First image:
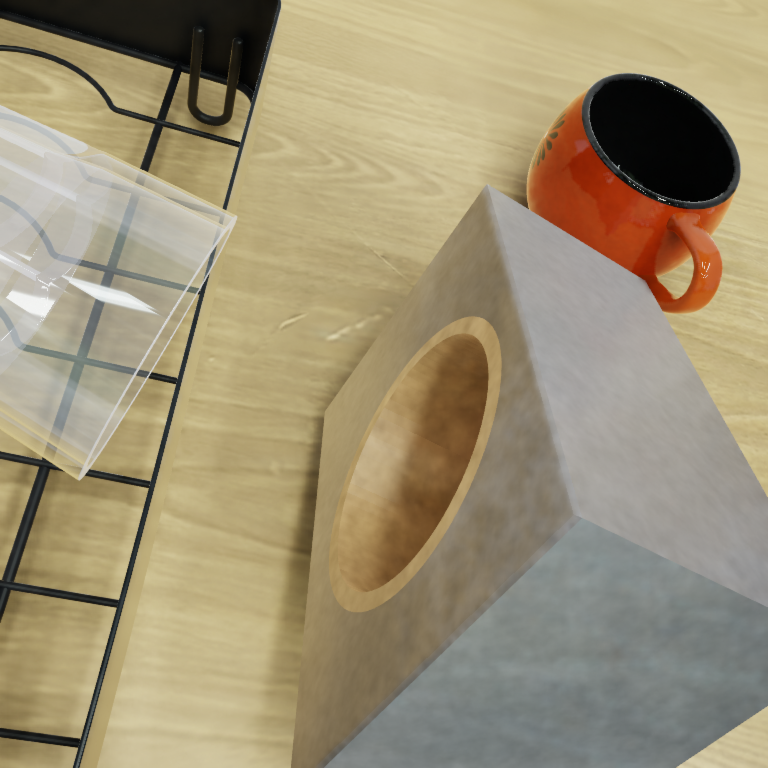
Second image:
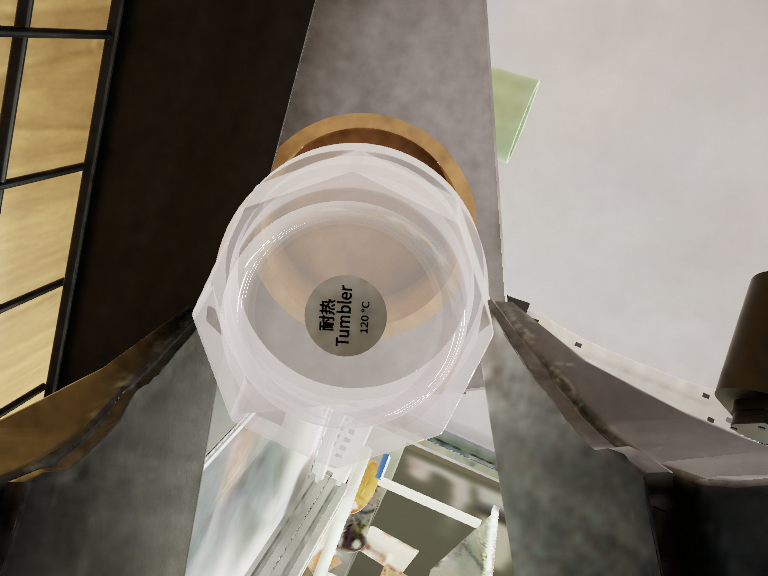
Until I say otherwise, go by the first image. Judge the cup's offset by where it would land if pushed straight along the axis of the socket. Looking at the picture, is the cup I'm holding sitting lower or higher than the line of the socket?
lower

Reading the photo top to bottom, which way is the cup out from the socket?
Toward the bottom

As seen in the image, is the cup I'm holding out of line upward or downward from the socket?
downward

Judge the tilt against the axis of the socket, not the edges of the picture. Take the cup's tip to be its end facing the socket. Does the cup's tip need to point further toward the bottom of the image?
No

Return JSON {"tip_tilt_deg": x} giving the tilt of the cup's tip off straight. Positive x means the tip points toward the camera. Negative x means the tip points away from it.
{"tip_tilt_deg": 5}

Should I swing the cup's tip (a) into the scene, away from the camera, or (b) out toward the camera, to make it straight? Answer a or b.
a

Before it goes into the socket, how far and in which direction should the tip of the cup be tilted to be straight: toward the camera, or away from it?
5° away from the camera
